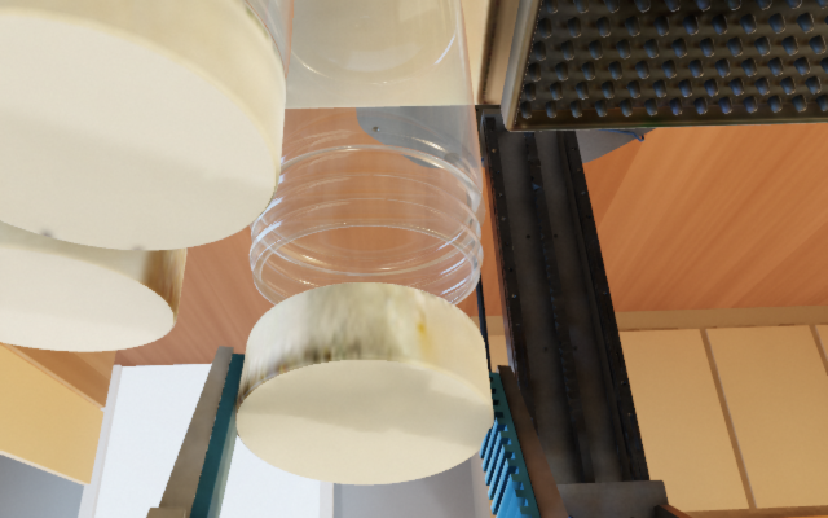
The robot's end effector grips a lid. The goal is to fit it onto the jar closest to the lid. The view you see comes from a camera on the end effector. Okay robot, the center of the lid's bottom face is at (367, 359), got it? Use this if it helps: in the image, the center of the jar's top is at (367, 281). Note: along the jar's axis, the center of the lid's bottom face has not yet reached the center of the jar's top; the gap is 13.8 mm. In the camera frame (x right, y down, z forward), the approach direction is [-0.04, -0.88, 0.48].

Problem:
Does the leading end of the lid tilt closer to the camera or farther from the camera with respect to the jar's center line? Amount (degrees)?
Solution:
14° farther
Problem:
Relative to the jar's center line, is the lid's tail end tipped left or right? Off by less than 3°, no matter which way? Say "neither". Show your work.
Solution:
Leading end at (367, 359)
20 mm back along its center line: (365, 429)
If it were straight, that would be at (367, 437)
The difference has a component of 2.2 px left
At about 4.16 px/mm, that's 2.2 / 4.16 = 0.5 mm
Its tail end leans asin(0.5 / 20) = 1° that way, so its leading end points right
Answer: neither
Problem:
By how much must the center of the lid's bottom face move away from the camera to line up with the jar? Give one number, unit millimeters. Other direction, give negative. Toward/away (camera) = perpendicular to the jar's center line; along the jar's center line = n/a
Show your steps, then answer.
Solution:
Leading end at (367, 359), jar at (367, 281)
Gap along the axis ≈ 13.8 mm
Pushed straight on, it lands at (366, 310)
Its miss has a component of 28.3 px farther from the camera
Scale that way ≈ 1.66 px/mm
Offset = 28.3 / 1.66 = 17.0 mm
Answer: -17.0
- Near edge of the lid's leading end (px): (367, 281)
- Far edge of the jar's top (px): (368, 326)
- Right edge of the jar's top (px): (479, 280)
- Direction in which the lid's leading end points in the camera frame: [-0.03, -0.73, 0.68]
